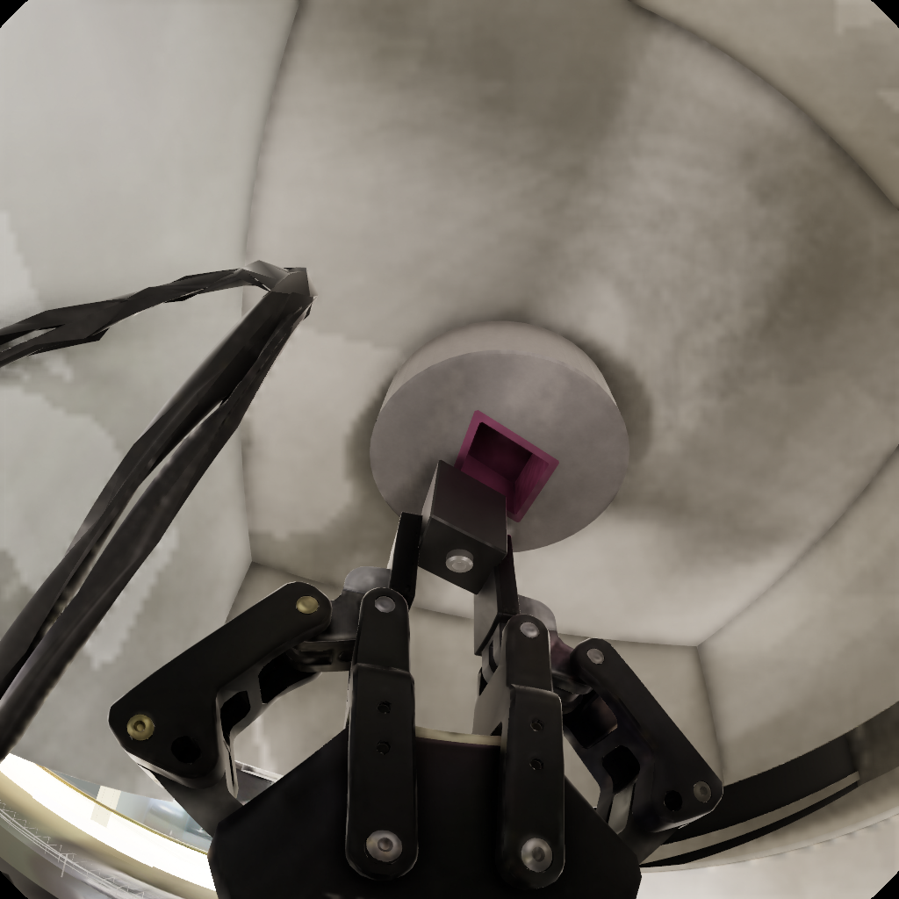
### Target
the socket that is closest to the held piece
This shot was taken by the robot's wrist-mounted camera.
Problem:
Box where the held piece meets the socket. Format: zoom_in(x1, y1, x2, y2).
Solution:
zoom_in(310, 340, 580, 610)
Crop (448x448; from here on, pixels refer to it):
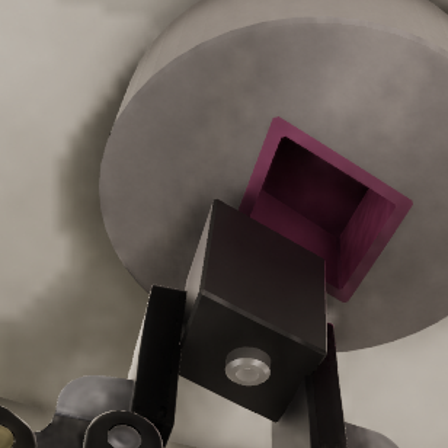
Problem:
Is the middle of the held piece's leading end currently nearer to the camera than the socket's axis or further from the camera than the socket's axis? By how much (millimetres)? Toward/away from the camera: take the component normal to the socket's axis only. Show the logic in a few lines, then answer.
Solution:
Leading end at (250, 269), socket at (315, 220)
Gap along the axis ≈ 4.2 mm
Pushed straight in, it lands at (252, 255)
Its miss has a component of 37.4 px further from the camera
Scale that way ≈ 3.62 px/mm
Offset = 37.4 / 3.62 = 10.3 mm
=> 10.3 mm further
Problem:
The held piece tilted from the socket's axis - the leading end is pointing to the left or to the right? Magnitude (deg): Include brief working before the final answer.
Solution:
Leading end at (250, 269)
20 mm back along its center line: (244, 345)
If it were straight, that would be at (244, 345)
The difference has a component of 0.3 px to the left
At about 5.42 px/mm, that's 0.3 / 5.42 = 0.1 mm
Its tail end leans asin(0.1 / 20) = 0° that way
=> 0 degrees
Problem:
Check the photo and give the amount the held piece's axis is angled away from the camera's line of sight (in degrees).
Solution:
44
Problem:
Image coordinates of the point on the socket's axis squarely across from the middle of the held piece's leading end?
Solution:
(315, 234)
